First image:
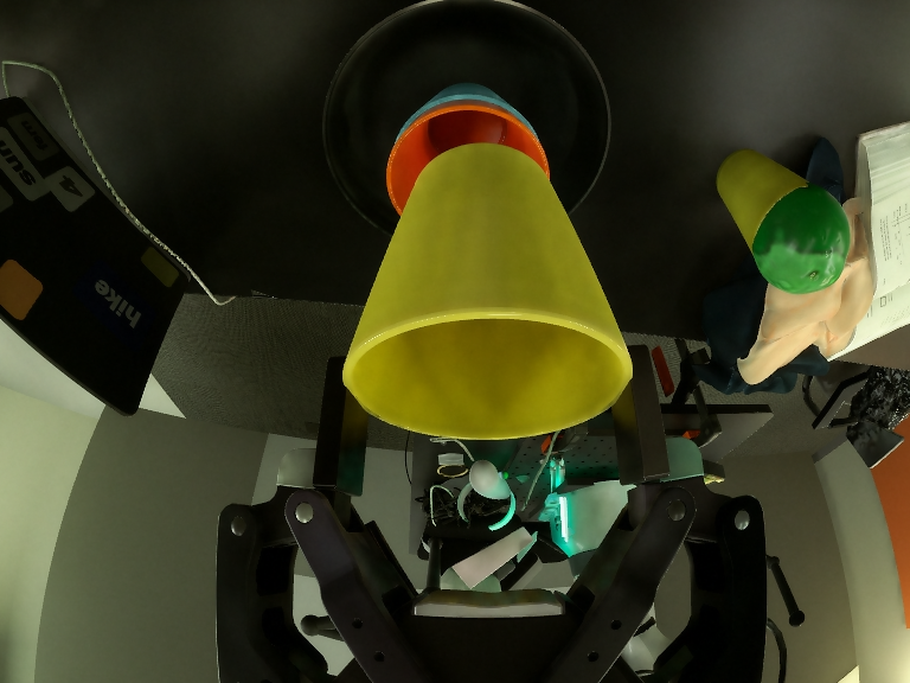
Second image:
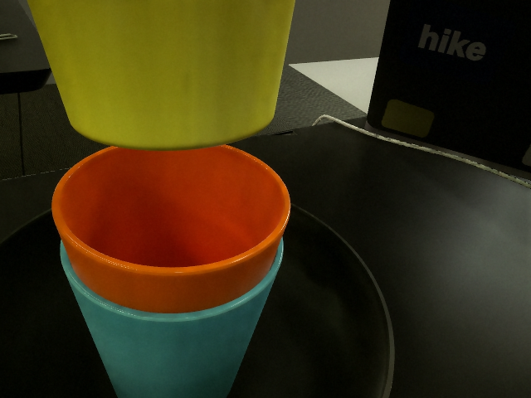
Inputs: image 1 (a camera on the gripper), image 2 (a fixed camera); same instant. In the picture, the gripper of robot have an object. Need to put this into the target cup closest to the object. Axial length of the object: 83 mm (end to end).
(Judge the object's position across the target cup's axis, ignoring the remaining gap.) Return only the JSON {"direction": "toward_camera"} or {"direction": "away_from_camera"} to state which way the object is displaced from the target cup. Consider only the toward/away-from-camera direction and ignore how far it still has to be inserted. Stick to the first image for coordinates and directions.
{"direction": "toward_camera"}

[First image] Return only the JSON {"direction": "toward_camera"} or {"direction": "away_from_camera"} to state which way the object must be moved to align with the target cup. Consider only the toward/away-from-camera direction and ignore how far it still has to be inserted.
{"direction": "away_from_camera"}

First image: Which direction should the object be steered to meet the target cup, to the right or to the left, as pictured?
It should be steered to the left.

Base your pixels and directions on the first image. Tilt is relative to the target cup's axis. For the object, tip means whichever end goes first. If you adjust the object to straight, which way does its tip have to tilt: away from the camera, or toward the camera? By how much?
Away from the camera, 9 degrees

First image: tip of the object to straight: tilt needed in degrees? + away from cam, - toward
+9°

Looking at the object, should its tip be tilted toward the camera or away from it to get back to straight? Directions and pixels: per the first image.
away
